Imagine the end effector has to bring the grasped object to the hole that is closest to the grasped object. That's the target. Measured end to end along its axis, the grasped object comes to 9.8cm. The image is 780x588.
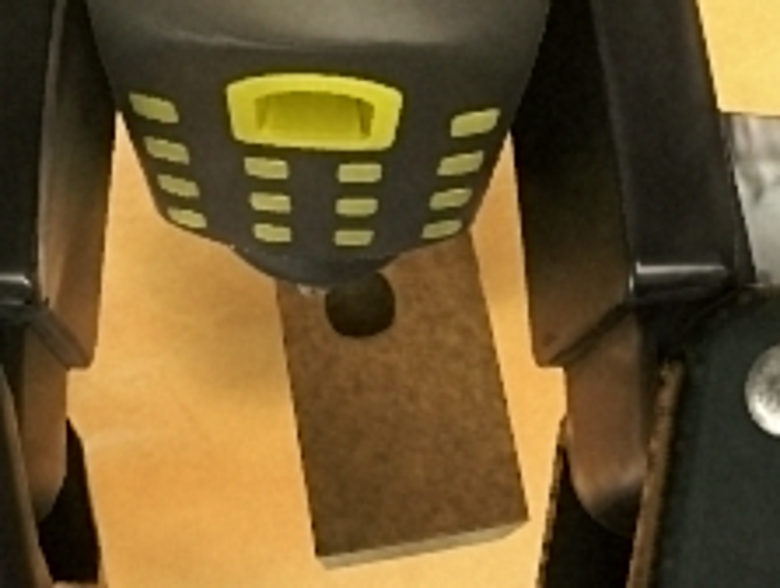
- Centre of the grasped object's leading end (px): (315, 287)
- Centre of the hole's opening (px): (360, 303)
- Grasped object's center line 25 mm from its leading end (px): (317, 227)
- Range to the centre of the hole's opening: 17.6 cm
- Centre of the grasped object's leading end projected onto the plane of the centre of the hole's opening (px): (323, 338)
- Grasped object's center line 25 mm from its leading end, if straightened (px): (304, 221)
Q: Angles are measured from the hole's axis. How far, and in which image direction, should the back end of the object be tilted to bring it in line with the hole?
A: 3.4° to the left
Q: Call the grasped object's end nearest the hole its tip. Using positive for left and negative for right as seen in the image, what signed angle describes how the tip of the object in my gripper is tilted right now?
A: 3.4°
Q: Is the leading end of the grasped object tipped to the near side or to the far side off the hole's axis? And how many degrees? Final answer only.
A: 2.0 degrees to the far side
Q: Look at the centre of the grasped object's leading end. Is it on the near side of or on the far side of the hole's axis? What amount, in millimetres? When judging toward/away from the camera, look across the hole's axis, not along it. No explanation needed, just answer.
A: 5.2 mm to the near side
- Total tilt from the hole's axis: 3.9 degrees
